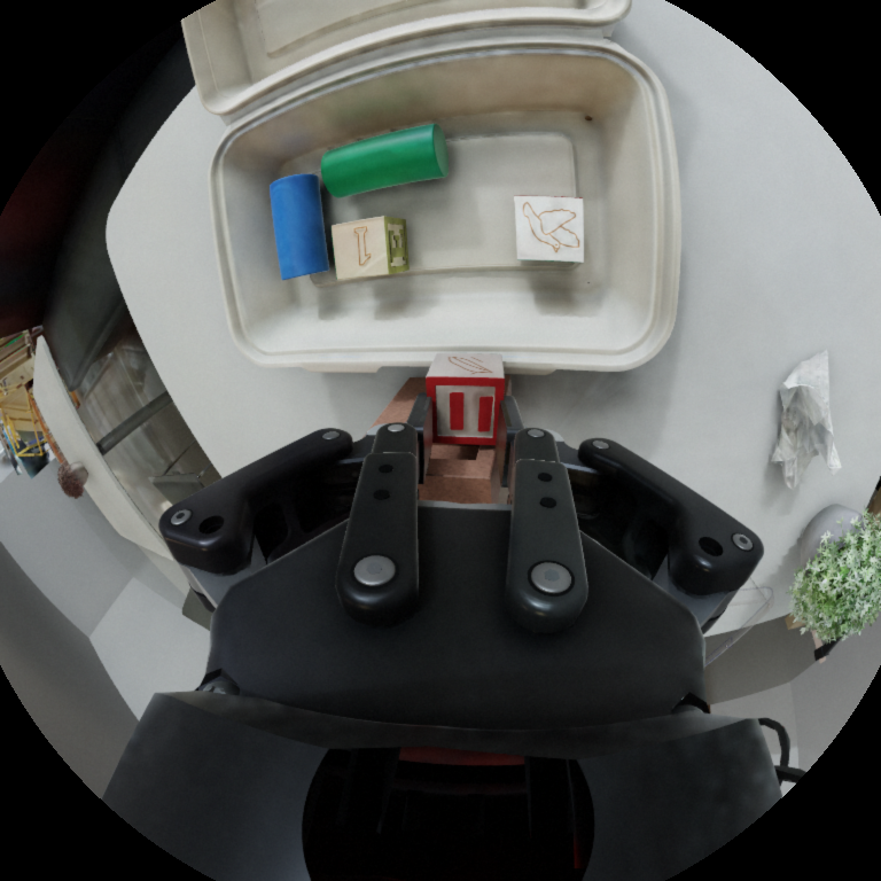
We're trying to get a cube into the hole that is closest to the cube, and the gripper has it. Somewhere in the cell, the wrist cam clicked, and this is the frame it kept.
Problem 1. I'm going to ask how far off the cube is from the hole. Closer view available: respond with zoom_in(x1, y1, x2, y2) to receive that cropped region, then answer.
zoom_in(370, 300, 600, 530)
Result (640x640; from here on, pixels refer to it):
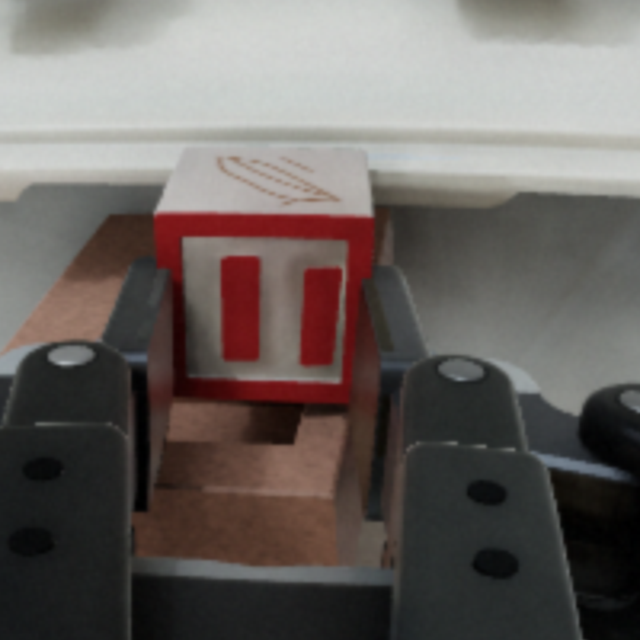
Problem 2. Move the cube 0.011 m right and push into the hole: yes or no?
No. That move goes the wrong way. Tilt the cube's tail end 6 degrees left, pivoting on its leading end. Roll it 8 degrees clockwise, as seen from its tail end. Shift the cube 0.011 m left. Then slide it straight in.
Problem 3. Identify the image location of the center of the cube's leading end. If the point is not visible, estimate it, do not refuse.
(269, 351)
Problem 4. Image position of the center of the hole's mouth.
(207, 376)
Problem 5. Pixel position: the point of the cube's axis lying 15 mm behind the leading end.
(269, 267)
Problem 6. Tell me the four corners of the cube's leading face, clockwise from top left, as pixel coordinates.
(190, 306), (359, 311), (364, 405), (164, 397)
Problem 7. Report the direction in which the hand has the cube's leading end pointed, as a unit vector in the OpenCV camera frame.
[0.04, 0.85, 0.53]
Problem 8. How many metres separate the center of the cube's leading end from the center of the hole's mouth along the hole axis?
0.004 m
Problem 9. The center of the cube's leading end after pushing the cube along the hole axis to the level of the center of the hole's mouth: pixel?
(272, 370)
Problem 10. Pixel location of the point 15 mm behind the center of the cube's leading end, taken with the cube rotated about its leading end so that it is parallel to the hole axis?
(260, 268)
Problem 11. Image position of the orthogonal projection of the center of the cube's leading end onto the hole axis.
(204, 357)
